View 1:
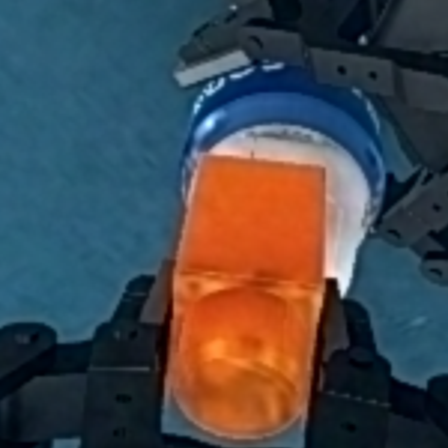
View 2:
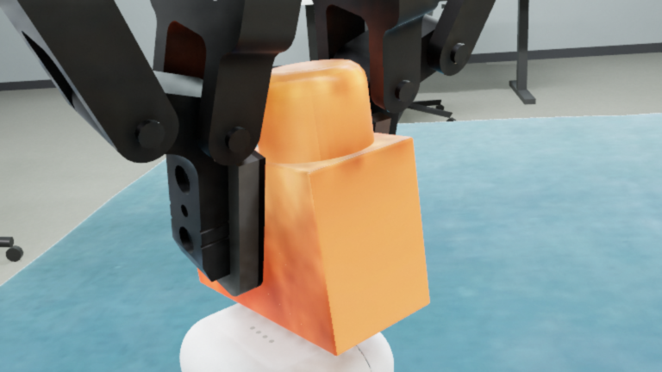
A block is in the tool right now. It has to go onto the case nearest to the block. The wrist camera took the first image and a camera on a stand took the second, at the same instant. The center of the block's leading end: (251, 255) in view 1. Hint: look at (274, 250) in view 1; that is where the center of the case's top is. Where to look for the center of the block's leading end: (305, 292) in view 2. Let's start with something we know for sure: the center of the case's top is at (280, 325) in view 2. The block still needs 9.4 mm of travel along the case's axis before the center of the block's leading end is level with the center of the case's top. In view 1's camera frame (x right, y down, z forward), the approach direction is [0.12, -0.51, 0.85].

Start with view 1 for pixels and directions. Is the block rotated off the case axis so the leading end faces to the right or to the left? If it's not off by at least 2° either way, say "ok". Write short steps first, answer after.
Leading end at (251, 255)
50 mm back along its center line: (233, 416)
If it were straight, that would be at (229, 404)
The difference has a component of 5.6 px to the right
At about 4.87 px/mm, that's 5.6 / 4.87 = 1.1 mm
Its tail end leans asin(1.1 / 50) = 1° that way, so its leading end points to the left
So: ok
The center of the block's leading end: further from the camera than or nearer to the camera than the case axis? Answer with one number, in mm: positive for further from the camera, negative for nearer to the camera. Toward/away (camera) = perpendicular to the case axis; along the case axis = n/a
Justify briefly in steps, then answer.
View 1: leading end at (251, 255), case at (274, 250)
View 2: leading end at (305, 292), case at (280, 325)
Let g be the gap along the axis, d the offset away from view 1's camera, and s the offset to the right in view 1
s ≈ -5.6 mm
In view 1 it looks 1.8 mm out along the axis: 0.61 g + 0.79 d + 0.02 s = 1.8
In view 2 it looks 7.5 mm out along the axis: 0.86 g + 0.44 d - 0.27 s = 7.5
Solving: g = 9.5 mm, d = -4.9 mm
So: -4.9
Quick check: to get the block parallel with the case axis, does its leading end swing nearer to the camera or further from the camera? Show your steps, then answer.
If it were straight, the block would be seen about 38° from end-on
It's seen about 42° from end-on
Its tail end leans 42 - 38 = 4° further from the camera, so its leading end points nearer to the camera
So: Further
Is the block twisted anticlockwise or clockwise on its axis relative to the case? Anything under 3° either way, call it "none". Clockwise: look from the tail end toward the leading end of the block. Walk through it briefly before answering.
Across its leading end, its midline runs from (194, 248) to (309, 262)
Matched to the case, that would run from (194, 248) to (309, 262)
So it's rolled about 0°
So: none
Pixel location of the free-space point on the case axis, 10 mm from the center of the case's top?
(271, 274)
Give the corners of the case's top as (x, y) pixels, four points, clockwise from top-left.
(217, 178), (349, 195), (326, 317), (206, 300)
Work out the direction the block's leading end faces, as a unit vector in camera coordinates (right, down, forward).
[0.11, -0.57, 0.81]
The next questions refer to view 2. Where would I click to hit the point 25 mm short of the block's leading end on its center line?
(290, 202)
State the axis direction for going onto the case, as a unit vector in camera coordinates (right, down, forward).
[0.08, 0.94, 0.33]
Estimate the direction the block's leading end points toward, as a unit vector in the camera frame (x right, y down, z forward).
[0.14, 0.95, 0.29]
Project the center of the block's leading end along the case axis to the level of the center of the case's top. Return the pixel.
(308, 323)
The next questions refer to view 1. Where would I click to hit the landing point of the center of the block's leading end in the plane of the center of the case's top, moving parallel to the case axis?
(255, 233)
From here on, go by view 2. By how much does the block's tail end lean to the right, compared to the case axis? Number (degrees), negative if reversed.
-3
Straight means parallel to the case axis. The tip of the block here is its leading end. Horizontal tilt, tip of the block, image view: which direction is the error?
Right
